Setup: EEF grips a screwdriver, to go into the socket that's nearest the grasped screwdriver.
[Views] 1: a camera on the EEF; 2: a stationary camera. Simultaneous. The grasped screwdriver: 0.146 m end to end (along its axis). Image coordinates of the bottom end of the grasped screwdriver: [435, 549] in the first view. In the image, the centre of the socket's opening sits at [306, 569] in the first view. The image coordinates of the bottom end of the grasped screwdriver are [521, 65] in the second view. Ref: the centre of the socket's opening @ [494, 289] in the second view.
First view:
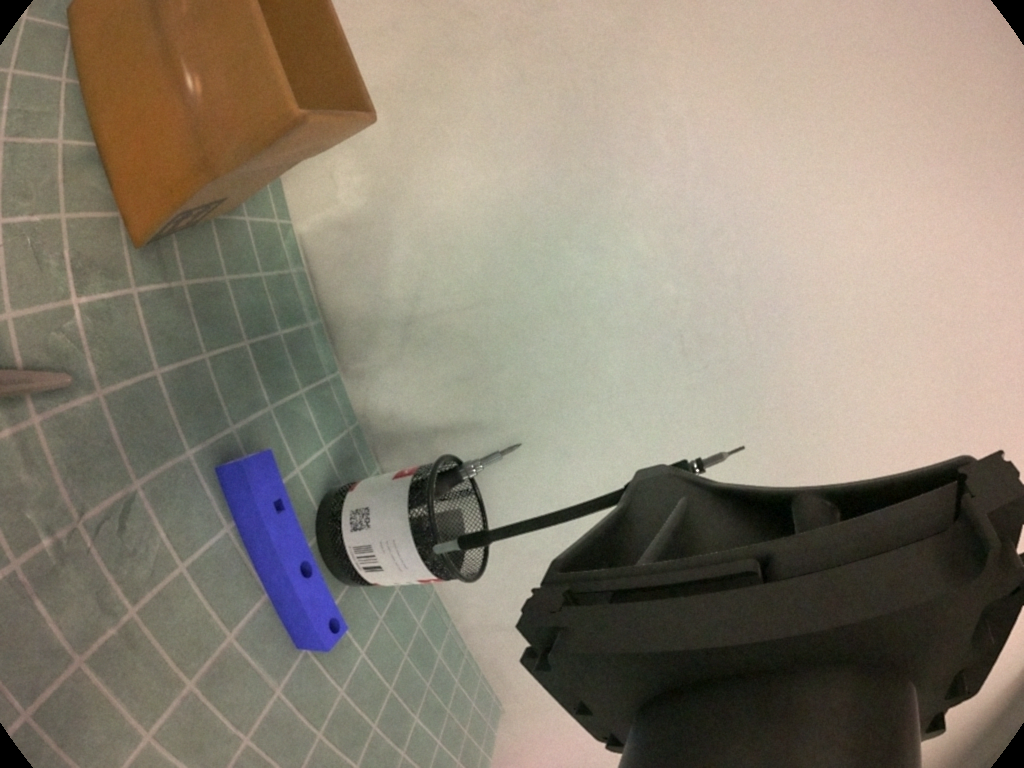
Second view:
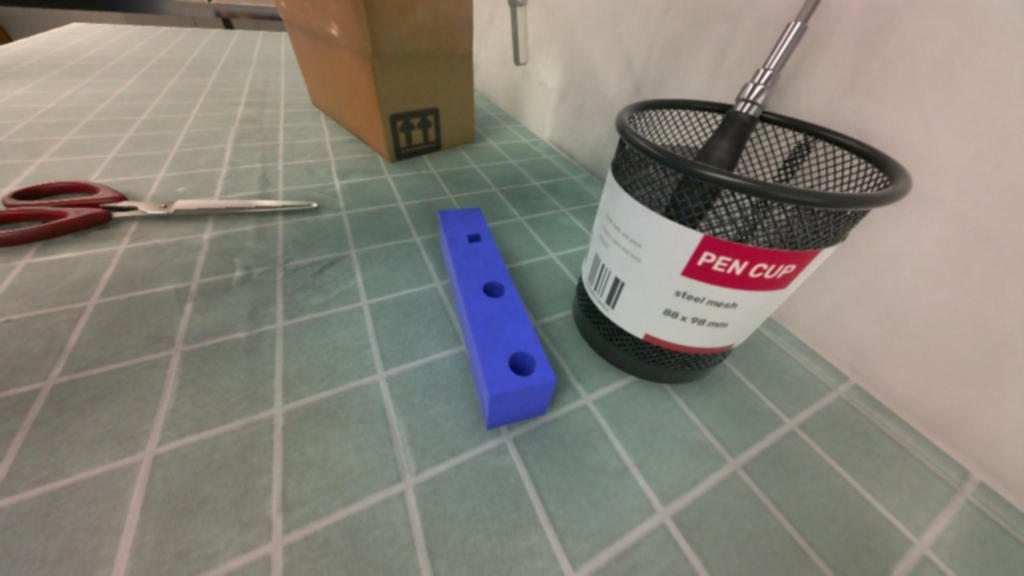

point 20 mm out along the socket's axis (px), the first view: [331, 568]
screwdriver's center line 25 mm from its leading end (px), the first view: [477, 539]
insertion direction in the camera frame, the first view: [-0.94, 0.27, 0.21]
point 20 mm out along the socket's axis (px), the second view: [496, 254]
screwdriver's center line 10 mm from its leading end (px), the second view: [519, 19]
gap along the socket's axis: 84.9 mm
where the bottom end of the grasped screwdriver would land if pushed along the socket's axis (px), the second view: [501, 284]
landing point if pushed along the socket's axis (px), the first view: [308, 562]
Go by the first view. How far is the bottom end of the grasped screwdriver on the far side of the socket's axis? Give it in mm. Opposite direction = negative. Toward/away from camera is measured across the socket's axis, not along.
2.6
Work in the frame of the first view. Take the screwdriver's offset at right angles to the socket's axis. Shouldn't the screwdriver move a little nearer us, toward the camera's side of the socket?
Yes
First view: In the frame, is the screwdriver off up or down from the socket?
up
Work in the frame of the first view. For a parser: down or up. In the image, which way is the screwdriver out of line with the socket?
up
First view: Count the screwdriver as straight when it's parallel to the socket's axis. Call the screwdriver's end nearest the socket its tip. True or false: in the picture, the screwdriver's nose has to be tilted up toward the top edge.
True
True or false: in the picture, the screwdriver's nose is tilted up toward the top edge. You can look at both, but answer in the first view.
False
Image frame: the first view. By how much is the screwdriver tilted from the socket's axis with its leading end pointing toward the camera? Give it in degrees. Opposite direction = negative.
-10.1
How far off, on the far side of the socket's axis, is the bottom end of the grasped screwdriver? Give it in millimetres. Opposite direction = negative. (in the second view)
3.7
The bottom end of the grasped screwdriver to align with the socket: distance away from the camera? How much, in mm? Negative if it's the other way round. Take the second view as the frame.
-3.7
